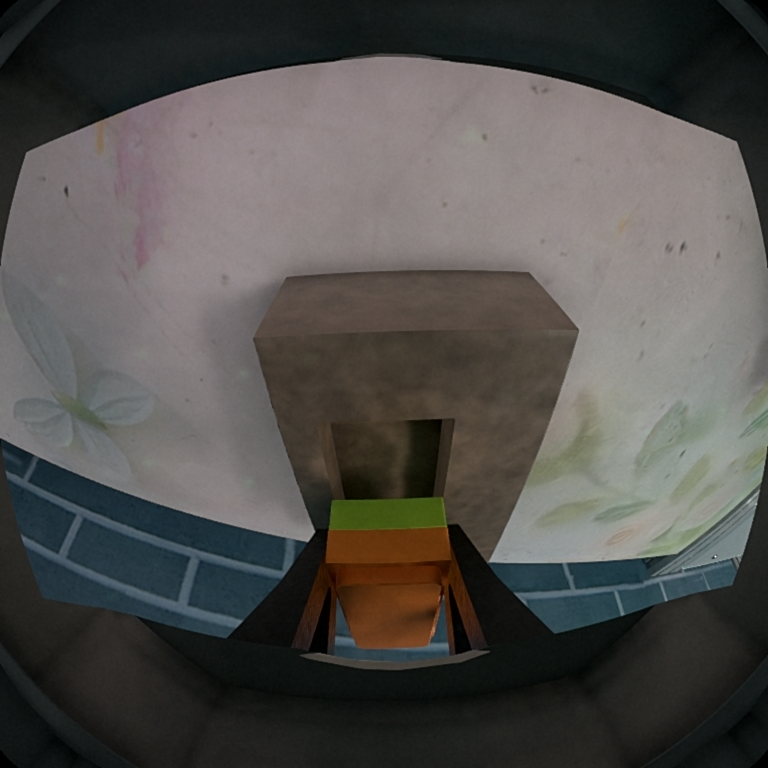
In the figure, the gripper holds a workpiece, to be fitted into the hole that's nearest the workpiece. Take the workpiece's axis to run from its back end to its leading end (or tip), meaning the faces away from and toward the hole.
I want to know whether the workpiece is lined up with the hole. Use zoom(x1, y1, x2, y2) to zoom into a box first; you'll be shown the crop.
zoom(180, 340, 550, 710)
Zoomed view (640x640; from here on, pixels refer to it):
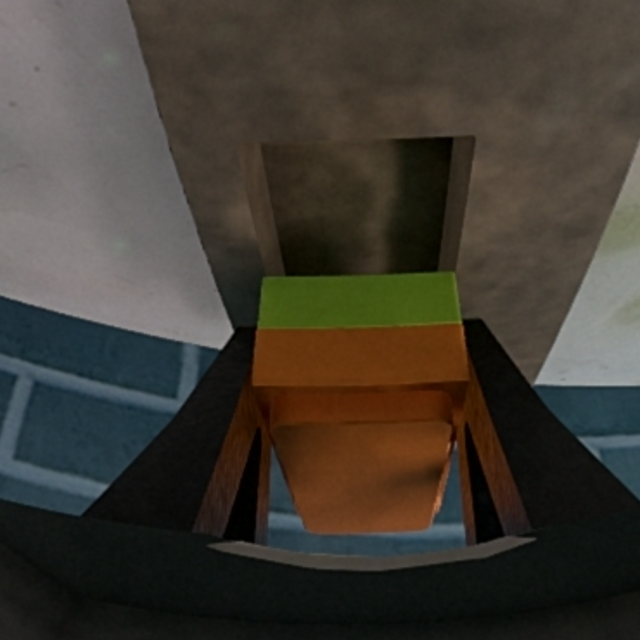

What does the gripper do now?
Swing the workpiece's back end 6° to the far side, pivoting on its leading end. Shift the workpiece 27 mm to the near side. Then slide it straight in.

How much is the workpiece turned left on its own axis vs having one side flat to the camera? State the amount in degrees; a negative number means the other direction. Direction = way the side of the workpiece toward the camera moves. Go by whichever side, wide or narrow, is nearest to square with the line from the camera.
1
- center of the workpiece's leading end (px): (363, 374)
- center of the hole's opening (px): (361, 276)
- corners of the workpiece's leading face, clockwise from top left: (262, 276), (455, 270), (432, 435), (300, 439)
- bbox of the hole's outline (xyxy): [235, 135, 476, 359]
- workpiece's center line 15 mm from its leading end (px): (364, 442)
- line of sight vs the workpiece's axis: 60°
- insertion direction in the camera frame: [-0.01, -0.63, 0.78]
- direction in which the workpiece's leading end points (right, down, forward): [-0.01, -0.54, 0.84]
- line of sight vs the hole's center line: 57°
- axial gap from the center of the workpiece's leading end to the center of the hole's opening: 6 mm
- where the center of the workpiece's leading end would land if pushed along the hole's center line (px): (362, 348)
